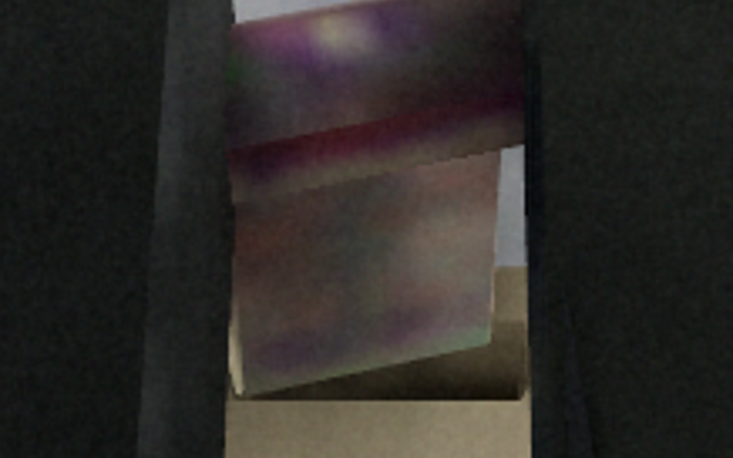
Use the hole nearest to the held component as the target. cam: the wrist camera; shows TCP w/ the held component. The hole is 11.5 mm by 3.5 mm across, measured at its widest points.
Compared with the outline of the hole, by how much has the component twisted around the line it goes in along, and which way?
Anticlockwise, 14°.
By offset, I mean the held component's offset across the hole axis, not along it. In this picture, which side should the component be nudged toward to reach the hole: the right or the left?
It should be nudged toward the right.
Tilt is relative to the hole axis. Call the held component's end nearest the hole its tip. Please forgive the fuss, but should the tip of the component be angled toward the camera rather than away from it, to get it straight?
No
